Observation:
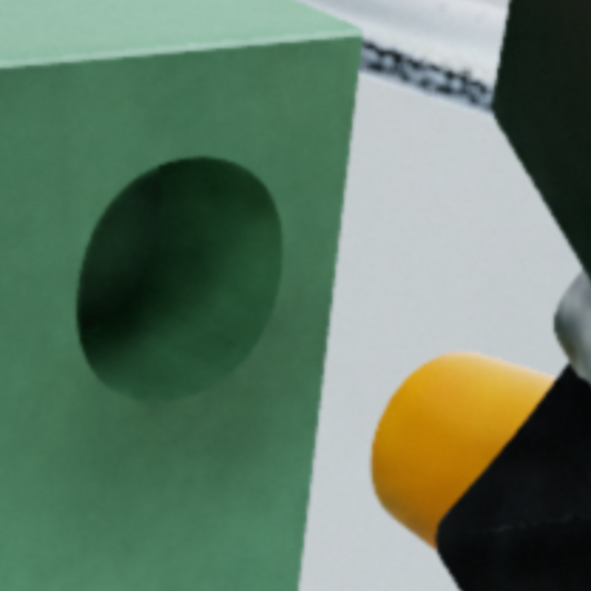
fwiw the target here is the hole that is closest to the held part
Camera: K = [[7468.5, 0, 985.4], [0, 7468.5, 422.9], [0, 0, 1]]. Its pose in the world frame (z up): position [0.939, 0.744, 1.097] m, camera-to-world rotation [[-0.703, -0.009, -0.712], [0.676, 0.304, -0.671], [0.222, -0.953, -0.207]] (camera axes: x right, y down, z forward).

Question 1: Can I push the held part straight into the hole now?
No. Move the held part 2.4 mm up in the image and 5.5 mm closer to the camera. Then slide it straight in.

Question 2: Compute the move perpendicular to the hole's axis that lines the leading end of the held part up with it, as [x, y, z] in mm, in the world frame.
[4.5, 0.0, 4.0]

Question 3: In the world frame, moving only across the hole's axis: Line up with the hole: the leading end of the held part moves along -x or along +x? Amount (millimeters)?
+x, 4.5 mm

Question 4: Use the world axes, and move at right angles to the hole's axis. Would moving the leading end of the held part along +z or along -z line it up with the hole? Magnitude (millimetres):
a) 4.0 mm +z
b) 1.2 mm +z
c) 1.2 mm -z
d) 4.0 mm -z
a

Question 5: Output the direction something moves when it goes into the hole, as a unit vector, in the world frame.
[0.00, -1.00, 0.00]
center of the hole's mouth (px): (180, 279)
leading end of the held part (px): (439, 438)
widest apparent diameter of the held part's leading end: 190 px
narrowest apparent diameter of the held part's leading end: 134 px
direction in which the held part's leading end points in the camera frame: [-0.69, -0.32, 0.65]
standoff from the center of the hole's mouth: 29.5 mm
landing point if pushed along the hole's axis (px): (213, 328)
